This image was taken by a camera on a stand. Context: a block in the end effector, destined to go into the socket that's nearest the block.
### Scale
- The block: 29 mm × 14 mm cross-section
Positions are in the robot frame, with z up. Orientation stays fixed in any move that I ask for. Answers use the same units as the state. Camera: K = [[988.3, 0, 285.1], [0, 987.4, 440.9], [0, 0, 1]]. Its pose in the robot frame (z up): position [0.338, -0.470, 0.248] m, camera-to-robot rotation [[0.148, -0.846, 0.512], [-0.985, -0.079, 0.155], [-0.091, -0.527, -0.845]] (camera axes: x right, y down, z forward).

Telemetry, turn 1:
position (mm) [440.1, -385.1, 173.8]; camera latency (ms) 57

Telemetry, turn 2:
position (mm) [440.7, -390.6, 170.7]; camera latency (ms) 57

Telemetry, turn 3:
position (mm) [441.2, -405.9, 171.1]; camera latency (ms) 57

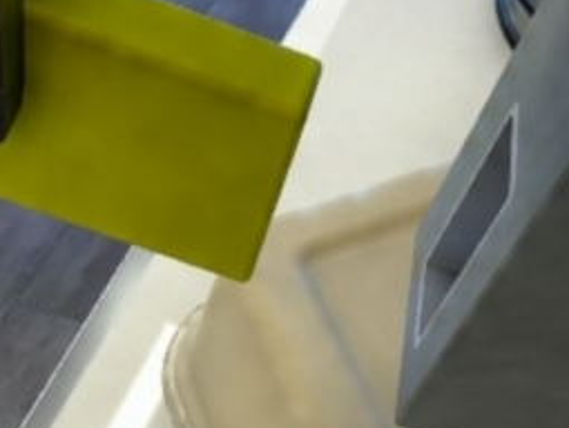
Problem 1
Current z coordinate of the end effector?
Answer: 171.1

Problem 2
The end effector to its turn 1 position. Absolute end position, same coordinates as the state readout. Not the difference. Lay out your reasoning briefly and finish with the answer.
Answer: Now at [441.2, -405.9, 171.1]
Move by [-1.1, 20.8, 2.7]
x: 441.2 - 1.1 = 440.1
y: -405.9 + 20.8 = -385.1
z: 171.1 + 2.7 = 173.8
Answer: [440.1, -385.1, 173.8]

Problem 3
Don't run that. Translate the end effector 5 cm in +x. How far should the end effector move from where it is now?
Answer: [50.0, 0.0, 0.0]
